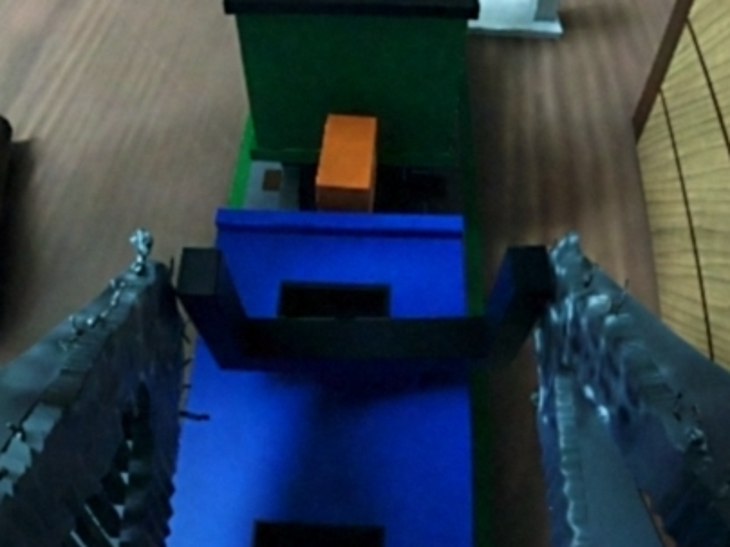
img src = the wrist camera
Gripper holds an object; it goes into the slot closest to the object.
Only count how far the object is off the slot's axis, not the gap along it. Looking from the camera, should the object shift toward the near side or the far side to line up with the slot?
Far side

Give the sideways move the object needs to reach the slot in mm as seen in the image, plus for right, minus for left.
-6.1 mm

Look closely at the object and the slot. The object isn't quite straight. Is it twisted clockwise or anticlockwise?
anticlockwise

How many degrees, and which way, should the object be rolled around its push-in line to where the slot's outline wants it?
2° clockwise.

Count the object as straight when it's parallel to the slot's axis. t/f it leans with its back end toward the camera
true
